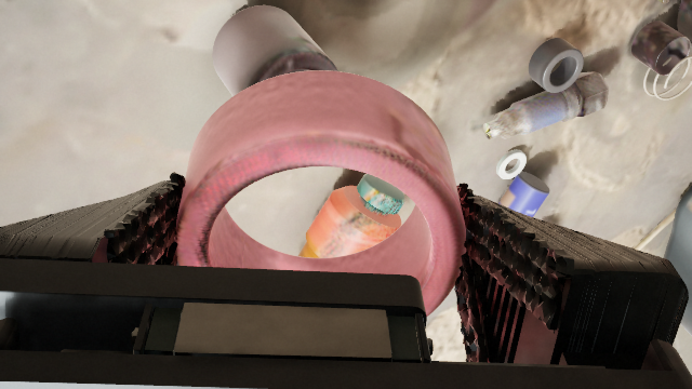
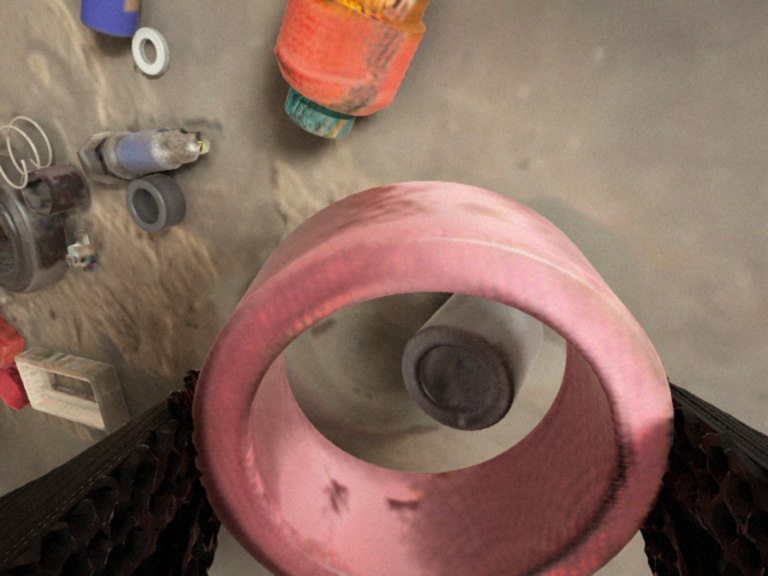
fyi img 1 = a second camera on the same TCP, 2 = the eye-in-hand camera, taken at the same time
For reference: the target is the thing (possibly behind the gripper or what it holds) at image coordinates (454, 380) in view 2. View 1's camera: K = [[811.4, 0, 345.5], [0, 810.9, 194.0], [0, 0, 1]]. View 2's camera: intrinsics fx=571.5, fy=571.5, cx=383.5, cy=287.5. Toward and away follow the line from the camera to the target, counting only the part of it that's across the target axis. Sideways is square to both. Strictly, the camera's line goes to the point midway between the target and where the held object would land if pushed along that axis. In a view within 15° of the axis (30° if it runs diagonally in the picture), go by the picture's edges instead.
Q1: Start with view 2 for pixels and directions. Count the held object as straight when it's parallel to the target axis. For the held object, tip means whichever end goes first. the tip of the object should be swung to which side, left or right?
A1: right

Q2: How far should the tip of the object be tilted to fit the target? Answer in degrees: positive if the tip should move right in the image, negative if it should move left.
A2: +21°

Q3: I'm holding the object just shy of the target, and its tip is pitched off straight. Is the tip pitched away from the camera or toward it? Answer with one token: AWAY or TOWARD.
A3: AWAY

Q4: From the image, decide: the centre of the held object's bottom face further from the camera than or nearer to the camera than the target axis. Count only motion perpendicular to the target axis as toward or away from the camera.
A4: nearer

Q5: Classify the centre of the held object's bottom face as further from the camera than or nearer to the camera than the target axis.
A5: nearer

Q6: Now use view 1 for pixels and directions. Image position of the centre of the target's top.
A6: (296, 97)

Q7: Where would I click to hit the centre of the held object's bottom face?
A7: (320, 183)

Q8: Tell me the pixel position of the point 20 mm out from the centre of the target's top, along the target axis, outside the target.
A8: (327, 137)

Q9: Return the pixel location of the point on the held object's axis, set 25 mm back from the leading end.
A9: (321, 246)

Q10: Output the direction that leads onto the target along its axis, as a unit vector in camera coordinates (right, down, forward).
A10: [-0.44, -0.59, 0.68]

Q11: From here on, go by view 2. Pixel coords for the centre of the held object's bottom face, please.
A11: (423, 360)

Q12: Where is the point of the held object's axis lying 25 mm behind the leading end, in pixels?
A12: (426, 444)

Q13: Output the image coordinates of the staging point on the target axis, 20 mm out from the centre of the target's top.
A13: (418, 429)

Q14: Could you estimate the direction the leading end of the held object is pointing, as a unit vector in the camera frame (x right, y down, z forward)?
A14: [0.04, -0.40, 0.92]

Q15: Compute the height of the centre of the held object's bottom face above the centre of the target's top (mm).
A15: 18.8 mm

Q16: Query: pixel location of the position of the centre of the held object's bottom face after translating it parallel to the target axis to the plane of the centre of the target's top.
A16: (457, 320)

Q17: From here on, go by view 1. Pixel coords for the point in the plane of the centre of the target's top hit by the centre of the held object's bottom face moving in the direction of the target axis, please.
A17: (292, 144)
